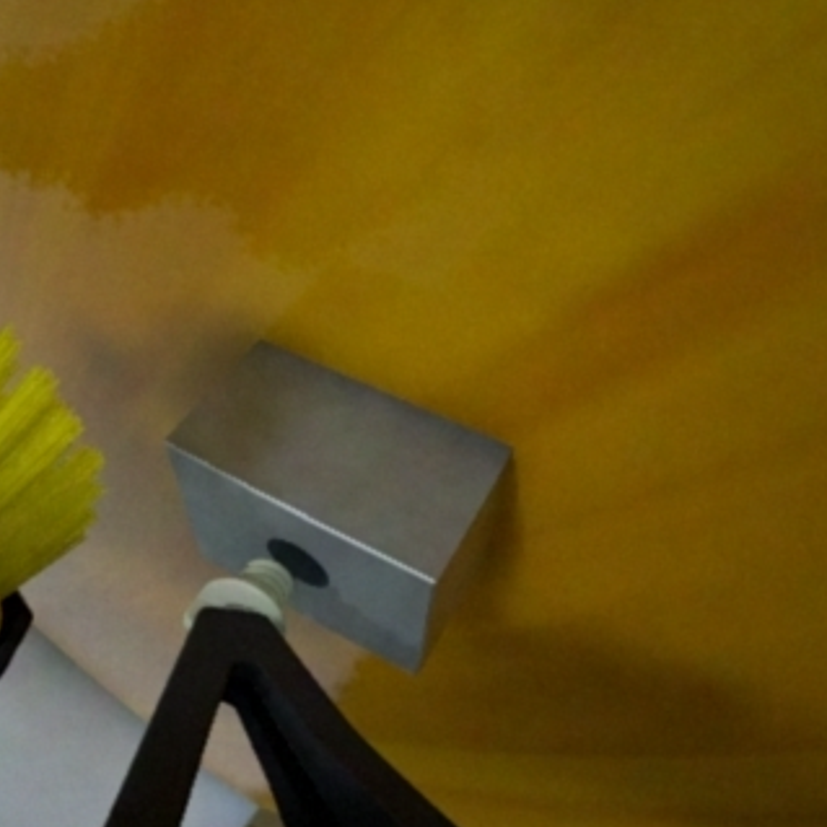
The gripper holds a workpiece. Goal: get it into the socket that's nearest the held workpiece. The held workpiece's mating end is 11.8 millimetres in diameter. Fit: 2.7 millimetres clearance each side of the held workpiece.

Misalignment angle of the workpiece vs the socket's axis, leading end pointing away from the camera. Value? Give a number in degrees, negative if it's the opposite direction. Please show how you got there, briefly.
If it were straight, the workpiece would be seen about 70° from end-on
It's seen about 44° from end-on
Its back end leans 70 - 44 = 26° towards the camera, so its leading end points away from the camera
So: 26
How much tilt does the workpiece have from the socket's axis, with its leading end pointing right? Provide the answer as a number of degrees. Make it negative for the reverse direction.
-2
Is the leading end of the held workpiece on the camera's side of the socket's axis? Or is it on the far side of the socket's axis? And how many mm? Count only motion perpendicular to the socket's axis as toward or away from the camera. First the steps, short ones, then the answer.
Leading end at [270, 576], socket at [297, 563]
Gap along the axis ≈ 6.5 mm
Pushed straight in, it lands at [287, 555]
Its miss has a component of 0.2 px towards the camera
Scale that way ≈ 1.64 px/mm
Offset = 0.2 / 1.64 = 0.1 mm
So: camera's side, 0.1 mm
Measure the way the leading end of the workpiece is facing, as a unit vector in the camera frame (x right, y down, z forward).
[0.38, -0.35, 0.86]
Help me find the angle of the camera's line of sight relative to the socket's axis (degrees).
68°
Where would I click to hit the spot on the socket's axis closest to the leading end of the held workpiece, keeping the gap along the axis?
[281, 584]
